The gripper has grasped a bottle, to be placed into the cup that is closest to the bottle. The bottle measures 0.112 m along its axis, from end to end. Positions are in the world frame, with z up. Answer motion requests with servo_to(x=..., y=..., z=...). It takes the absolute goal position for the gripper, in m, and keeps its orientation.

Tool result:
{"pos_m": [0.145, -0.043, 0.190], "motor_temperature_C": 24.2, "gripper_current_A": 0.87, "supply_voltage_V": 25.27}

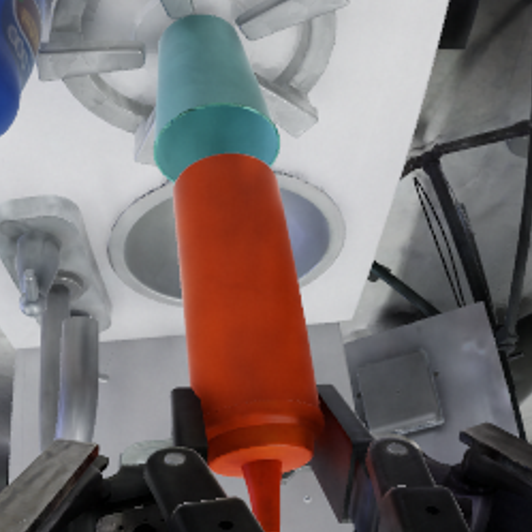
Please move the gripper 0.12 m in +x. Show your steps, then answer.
Now at [0.145, -0.043, 0.190]
Move by [0.120, 0.000, 0.000]
x: 0.145 + 0.120 = 0.265
y: -0.043 + 0.000 = -0.043
z: 0.190 + 0.000 = 0.190
Answer: servo_to(x=0.265, y=-0.043, z=0.190)
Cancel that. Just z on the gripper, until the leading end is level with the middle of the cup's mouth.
servo_to(x=0.145, y=-0.043, z=0.158)
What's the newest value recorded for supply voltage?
25.27 V
